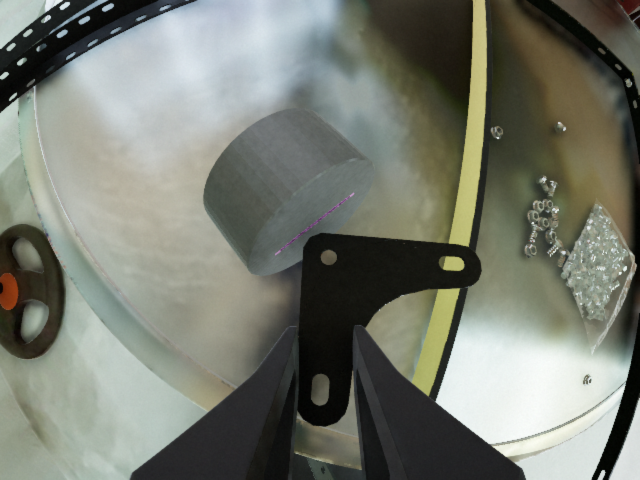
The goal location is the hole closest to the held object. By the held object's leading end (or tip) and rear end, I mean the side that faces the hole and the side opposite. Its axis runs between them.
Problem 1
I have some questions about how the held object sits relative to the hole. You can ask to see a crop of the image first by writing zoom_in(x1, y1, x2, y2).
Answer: zoom_in(200, 120, 450, 370)
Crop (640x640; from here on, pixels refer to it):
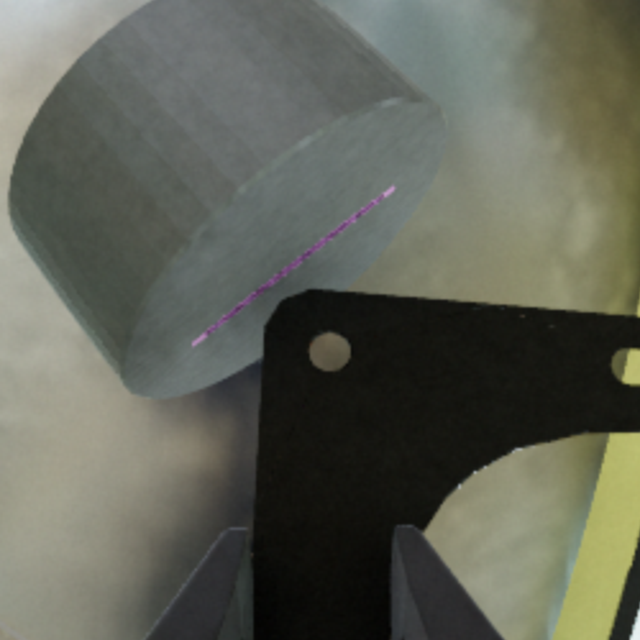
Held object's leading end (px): [281, 300]
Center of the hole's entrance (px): [296, 262]
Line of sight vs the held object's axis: 70°
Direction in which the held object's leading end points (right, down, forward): [-0.66, -0.69, 0.31]
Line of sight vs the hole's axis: 71°
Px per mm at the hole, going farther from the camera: 2.1
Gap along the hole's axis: 0.3 cm
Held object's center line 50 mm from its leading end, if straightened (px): [496, 545]
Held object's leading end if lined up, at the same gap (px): [308, 275]
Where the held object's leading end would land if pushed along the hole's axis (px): [269, 287]
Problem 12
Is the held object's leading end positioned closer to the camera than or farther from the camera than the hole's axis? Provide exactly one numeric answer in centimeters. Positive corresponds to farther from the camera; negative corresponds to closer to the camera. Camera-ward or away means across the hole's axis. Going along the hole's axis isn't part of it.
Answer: 0.0
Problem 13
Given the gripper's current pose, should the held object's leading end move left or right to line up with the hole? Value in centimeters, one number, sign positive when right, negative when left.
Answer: 0.6
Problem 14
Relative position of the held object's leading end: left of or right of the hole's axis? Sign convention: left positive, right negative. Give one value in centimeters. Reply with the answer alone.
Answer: 0.6
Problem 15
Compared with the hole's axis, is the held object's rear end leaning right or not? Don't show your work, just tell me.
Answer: Yes
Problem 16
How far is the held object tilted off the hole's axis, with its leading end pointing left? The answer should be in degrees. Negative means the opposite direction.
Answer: 2
